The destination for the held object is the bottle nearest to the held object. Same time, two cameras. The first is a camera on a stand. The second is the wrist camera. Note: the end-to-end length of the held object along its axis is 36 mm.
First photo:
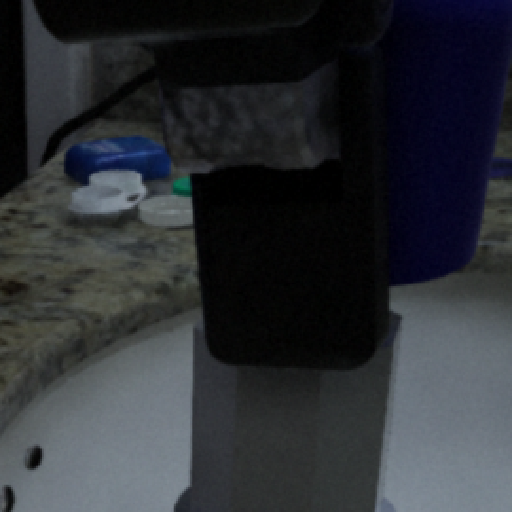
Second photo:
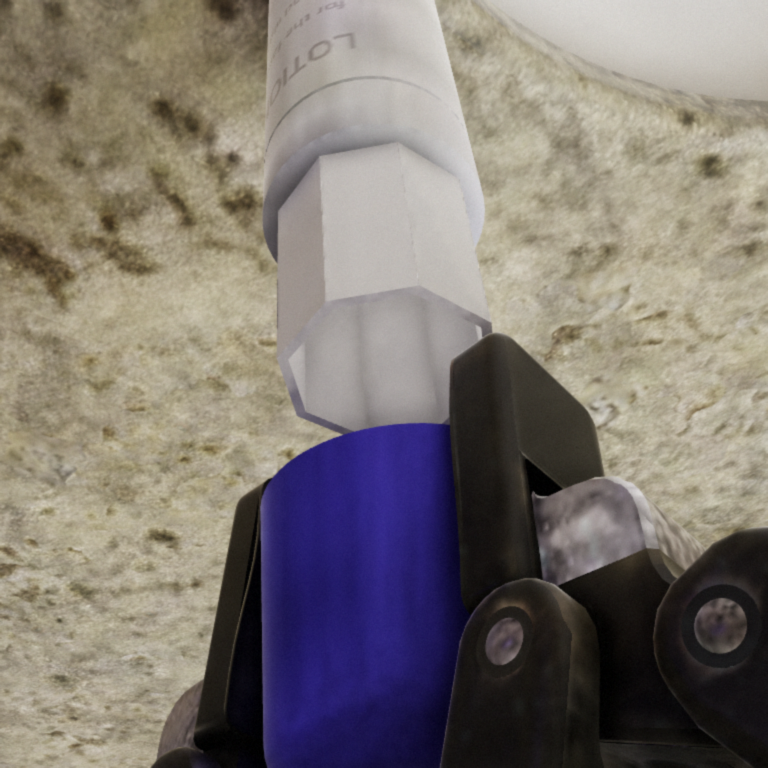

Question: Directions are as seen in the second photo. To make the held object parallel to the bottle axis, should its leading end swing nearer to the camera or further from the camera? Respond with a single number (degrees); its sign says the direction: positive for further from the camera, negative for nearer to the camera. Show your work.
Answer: If it were straight, the held object would be seen about 54° from end-on
It's seen about 59° from end-on
Its back end leans 59 - 54 = 5° further from the camera, so its leading end points nearer to the camera
Final answer: 5
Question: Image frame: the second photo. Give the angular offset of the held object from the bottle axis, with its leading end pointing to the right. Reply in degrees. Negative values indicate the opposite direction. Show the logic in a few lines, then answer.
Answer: Leading end at [400, 506]
30 mm back along its center line: [426, 742]
If it were straight, that would be at [424, 733]
The difference has a component of 1.1 px to the right
At about 9.24 px/mm, that's 1.1 / 9.24 = 0.1 mm
Its back end leans asin(0.1 / 30) = 0° that way
Final answer: 0
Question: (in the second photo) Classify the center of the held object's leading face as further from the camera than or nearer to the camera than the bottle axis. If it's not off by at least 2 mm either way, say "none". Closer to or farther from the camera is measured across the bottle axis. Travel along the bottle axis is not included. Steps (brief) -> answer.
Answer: The second photo: leading end at [400, 506], bottle at [391, 372]
The first photo: leading end at [336, 234], bottle at [299, 320]
Let g be the gap along the axis, d the offset away from the second photo's camera, and s the offset to the right in the second photo
s ≈ -0.7 mm
In the second photo it looks 17.4 mm out along the axis: 0.71 g + 0.7 d = 17.4
In the first photo it looks 11.8 mm out along the axis: 0.94 g - 0.3 d + 0.19 s = 11.8
Solving: g = 15.6 mm, d = 9.1 mm
Final answer: Further
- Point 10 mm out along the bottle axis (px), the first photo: [303, 255]
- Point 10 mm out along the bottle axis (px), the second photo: [397, 428]
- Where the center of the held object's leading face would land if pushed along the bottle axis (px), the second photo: [391, 416]
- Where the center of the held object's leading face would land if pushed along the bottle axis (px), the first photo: [328, 341]
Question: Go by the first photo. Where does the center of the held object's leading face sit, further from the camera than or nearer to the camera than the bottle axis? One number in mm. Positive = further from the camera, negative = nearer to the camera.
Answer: -7.9
